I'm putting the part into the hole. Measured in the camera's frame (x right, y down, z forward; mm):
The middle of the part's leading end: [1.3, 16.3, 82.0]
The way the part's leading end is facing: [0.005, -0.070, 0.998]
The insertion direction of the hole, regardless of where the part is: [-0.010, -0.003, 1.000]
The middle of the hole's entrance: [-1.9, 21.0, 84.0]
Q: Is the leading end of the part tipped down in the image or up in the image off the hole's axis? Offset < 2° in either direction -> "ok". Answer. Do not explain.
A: Up
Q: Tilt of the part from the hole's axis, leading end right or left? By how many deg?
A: Right, 1°
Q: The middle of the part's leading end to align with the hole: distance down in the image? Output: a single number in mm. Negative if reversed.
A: 4.7
